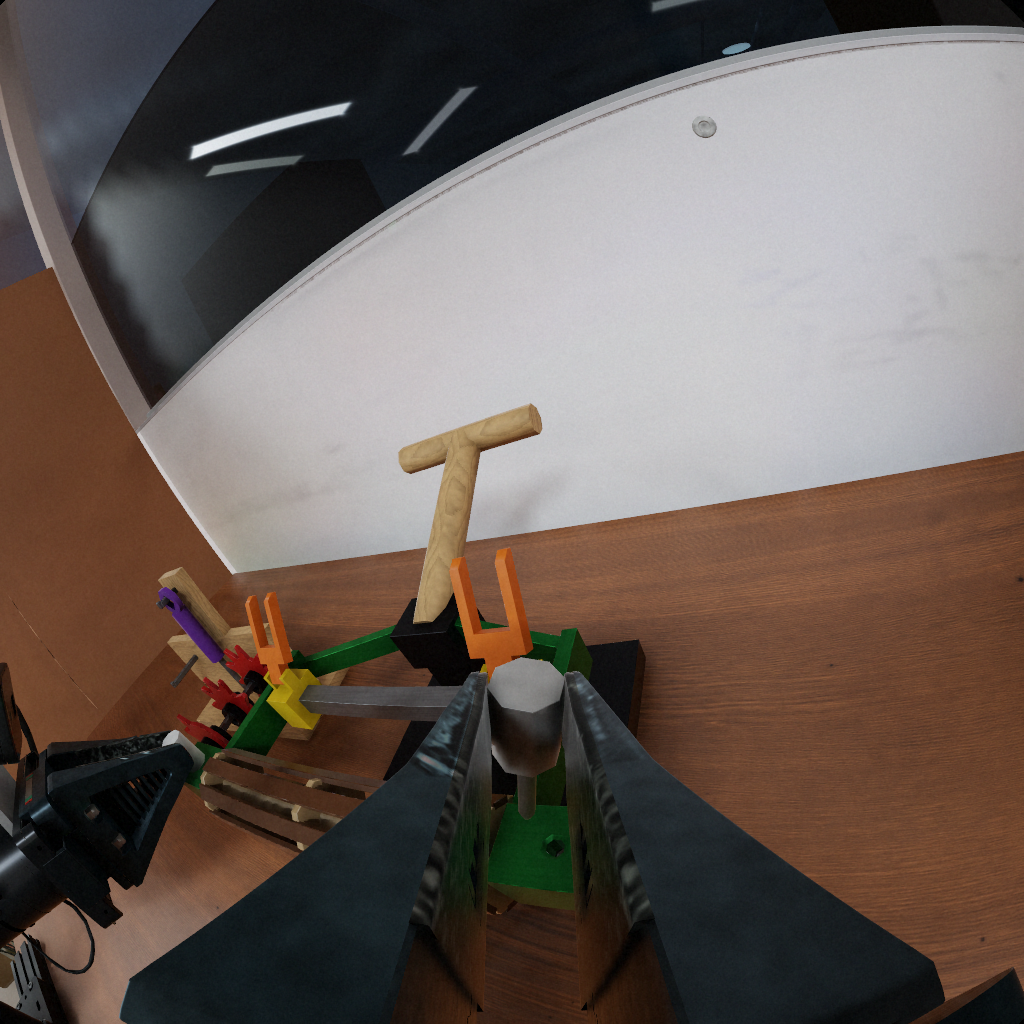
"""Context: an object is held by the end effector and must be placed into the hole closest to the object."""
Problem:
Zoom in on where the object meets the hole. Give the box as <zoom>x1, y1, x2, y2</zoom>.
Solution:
<zoom>440, 750, 600, 910</zoom>
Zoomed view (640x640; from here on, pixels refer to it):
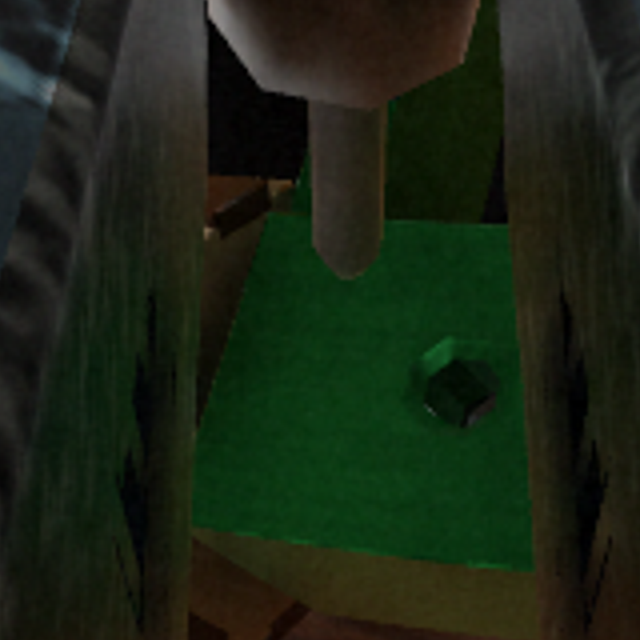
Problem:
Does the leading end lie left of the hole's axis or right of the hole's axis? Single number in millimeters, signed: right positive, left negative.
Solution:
0
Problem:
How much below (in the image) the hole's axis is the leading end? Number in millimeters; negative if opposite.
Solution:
-2
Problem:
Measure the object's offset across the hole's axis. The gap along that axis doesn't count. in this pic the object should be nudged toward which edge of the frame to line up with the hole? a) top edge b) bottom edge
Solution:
b
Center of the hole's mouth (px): (456, 386)
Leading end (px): (348, 269)
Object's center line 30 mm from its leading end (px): (347, 22)
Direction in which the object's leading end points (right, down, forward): [0.02, 0.89, 0.45]
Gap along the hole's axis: 19 mm
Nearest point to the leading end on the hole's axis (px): (352, 289)
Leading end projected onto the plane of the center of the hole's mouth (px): (451, 369)
